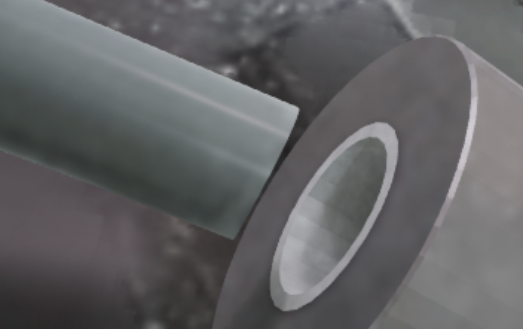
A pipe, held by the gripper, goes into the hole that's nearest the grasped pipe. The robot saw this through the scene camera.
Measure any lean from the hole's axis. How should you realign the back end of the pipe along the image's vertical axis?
Tilt it up
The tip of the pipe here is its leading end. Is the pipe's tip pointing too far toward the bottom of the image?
No
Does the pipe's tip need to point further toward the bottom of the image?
Yes
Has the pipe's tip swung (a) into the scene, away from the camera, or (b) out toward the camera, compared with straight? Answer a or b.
b
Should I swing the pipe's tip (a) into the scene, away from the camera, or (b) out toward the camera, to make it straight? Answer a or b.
a
